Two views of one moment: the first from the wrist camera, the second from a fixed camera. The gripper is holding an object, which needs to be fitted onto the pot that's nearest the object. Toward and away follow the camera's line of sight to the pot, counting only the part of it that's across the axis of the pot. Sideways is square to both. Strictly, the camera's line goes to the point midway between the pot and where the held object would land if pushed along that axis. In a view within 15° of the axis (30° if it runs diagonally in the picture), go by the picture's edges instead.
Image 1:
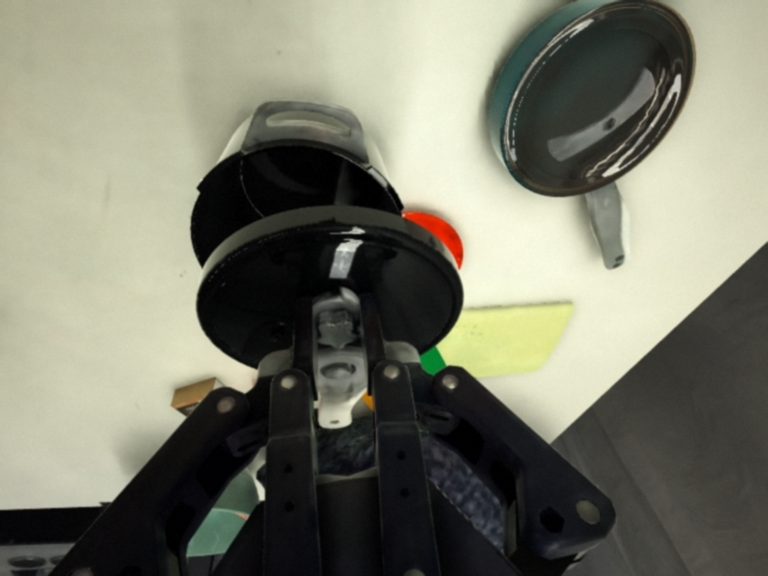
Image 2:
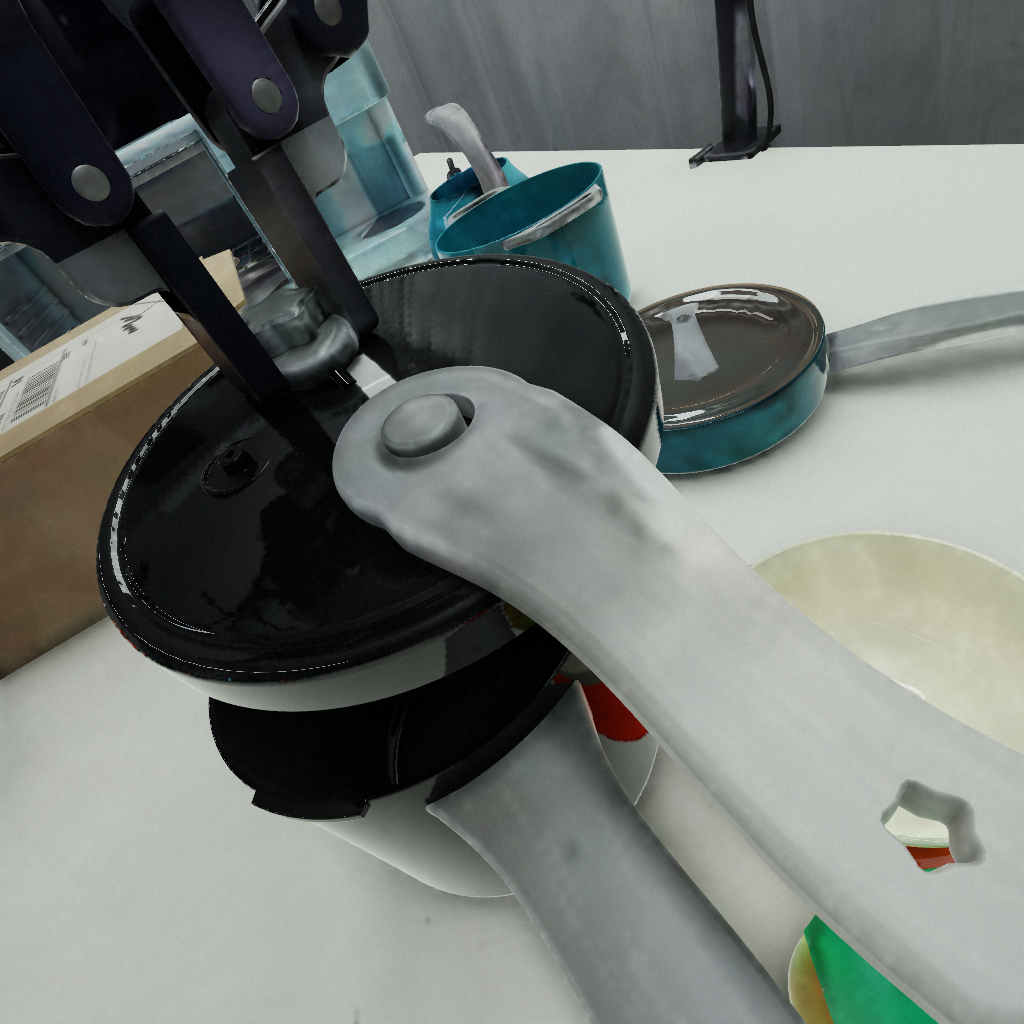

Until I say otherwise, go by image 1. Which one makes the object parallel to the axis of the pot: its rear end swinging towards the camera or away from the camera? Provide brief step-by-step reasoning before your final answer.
Leading end at (335, 302)
30 mm back along its center line: (337, 356)
If it were straight, that would be at (337, 350)
The difference has a component of 6.8 px away from the camera
At about 1.43 px/mm, that's 6.8 / 1.43 = 4.8 mm
Its rear end leans asin(4.8 / 30) = 9° that way, so its leading end points towards the camera
=> towards
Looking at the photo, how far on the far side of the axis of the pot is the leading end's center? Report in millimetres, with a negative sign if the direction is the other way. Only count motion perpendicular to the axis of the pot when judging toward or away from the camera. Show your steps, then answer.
Image 1: leading end at (335, 302), pot at (302, 248)
Image 2: leading end at (385, 447), pot at (396, 583)
Let g be the gap along the axis, d the offset away from image 1's camera, and s the offset to the right in image 1
s ≈ 16.7 mm
In image 1 it looks 25.6 mm out along the axis: 0.6 g + 0.8 d - 0.05 s = 25.6
In image 2 it looks 25.8 mm out along the axis: 0.79 g - 0.61 d + 0.01 s = 25.8
Solving: g = 36.7 mm, d = 5.5 mm
=> 5.5
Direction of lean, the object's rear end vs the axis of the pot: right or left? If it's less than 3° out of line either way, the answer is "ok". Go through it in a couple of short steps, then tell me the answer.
Leading end at (335, 302)
30 mm back along its center line: (337, 356)
If it were straight, that would be at (337, 350)
The difference has a component of 0.6 px right
At about 2.28 px/mm, that's 0.6 / 2.28 = 0.3 mm
Its rear end leans asin(0.3 / 30) = 1° that way, so its leading end points left
=> ok
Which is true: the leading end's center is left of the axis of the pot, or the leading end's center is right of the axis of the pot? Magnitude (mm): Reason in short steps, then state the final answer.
Leading end at (335, 302), pot at (302, 248)
Gap along the axis ≈ 36.7 mm
Pushed straight on, it lands at (333, 257)
Its miss has a component of 30.6 px right
Scale that way ≈ 1.83 px/mm
Offset = 30.6 / 1.83 = 16.7 mm
=> 16.7 mm right
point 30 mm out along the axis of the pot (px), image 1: (301, 284)
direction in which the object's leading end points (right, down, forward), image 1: [-0.11, -0.78, 0.62]
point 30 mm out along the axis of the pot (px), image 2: (333, 504)
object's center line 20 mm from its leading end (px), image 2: (343, 377)
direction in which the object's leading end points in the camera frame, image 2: [0.27, 0.63, 0.73]
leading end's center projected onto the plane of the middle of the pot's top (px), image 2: (455, 552)
